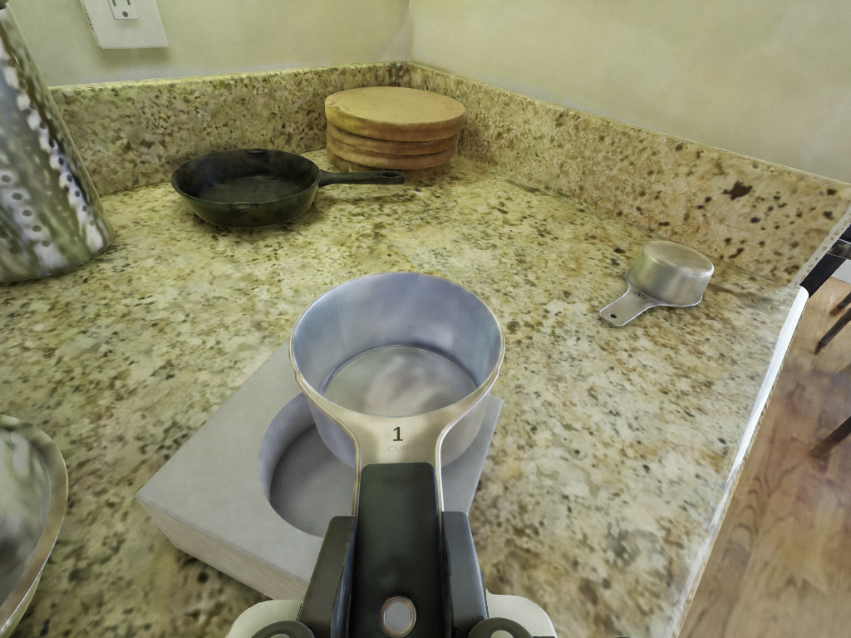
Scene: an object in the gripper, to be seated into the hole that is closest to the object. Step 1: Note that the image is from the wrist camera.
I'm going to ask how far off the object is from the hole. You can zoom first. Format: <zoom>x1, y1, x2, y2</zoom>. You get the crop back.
<zoom>230, 218, 650, 638</zoom>
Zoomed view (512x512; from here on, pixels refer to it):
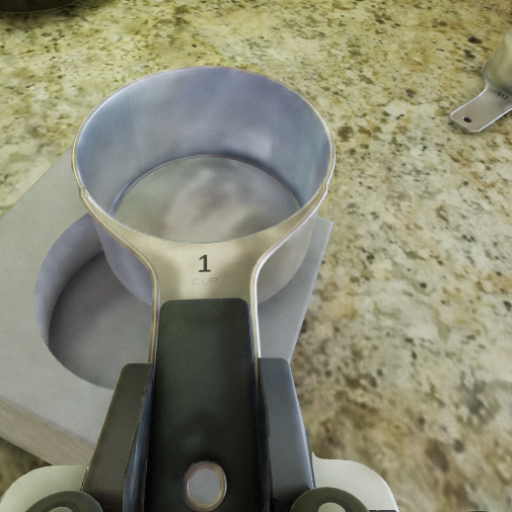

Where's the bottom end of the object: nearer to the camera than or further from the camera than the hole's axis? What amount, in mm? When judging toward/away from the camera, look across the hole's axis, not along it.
Further, 14.1 mm

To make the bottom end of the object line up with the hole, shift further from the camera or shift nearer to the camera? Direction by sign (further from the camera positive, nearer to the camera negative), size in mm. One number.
-14.1

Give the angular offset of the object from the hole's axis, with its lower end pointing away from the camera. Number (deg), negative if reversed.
-1

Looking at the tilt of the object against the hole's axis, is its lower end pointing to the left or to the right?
Right

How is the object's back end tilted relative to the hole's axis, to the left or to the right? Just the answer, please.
Left
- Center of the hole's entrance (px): (149, 276)
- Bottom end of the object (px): (207, 224)
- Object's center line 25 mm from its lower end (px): (206, 181)
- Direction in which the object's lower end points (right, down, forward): [-0.02, 0.76, 0.65]
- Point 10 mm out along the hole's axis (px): (148, 262)
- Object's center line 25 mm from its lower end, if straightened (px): (210, 181)
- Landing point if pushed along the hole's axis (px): (206, 244)
